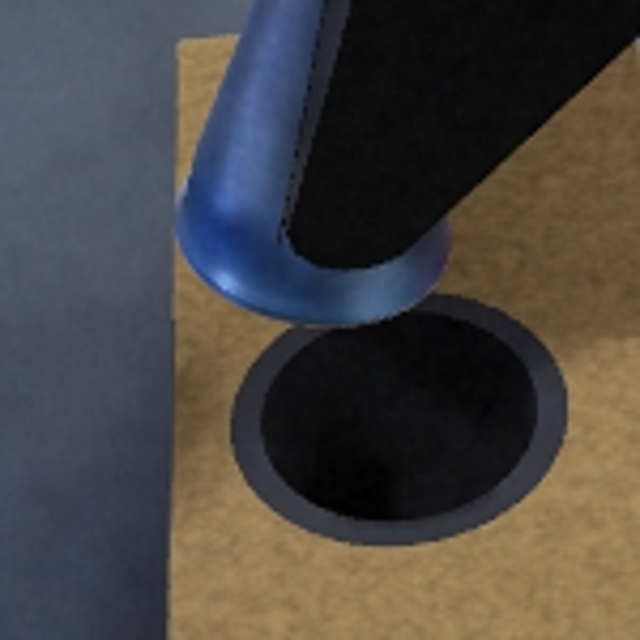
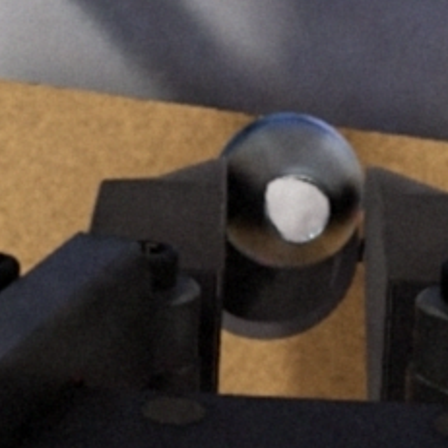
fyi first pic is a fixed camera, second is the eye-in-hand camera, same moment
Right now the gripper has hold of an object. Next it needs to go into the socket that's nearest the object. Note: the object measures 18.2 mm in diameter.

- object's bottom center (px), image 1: [312, 230]
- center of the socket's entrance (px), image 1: [398, 412]
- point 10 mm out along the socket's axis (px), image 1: [386, 313]
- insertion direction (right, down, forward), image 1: [0.08, 0.72, 0.69]
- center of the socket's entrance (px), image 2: [265, 243]
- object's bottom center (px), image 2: [287, 190]
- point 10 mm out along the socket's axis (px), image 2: [267, 231]
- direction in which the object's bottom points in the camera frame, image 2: [0.00, 0.13, 0.99]
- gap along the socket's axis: 17 mm
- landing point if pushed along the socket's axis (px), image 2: [282, 212]
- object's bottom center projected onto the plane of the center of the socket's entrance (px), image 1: [338, 401]
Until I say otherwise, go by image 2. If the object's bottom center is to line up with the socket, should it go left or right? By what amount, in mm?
left, 2 mm
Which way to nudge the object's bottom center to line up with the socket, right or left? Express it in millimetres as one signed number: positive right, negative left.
-2
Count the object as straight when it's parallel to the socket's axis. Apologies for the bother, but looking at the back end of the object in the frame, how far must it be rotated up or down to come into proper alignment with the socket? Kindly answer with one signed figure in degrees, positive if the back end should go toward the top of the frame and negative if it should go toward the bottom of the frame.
+13.0°
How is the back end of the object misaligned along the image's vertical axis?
Tilted down
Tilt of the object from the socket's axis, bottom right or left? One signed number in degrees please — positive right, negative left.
0.4
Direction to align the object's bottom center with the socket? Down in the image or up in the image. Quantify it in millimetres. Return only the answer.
down, 4 mm
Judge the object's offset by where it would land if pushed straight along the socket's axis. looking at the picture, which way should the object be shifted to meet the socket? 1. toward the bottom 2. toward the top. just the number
1
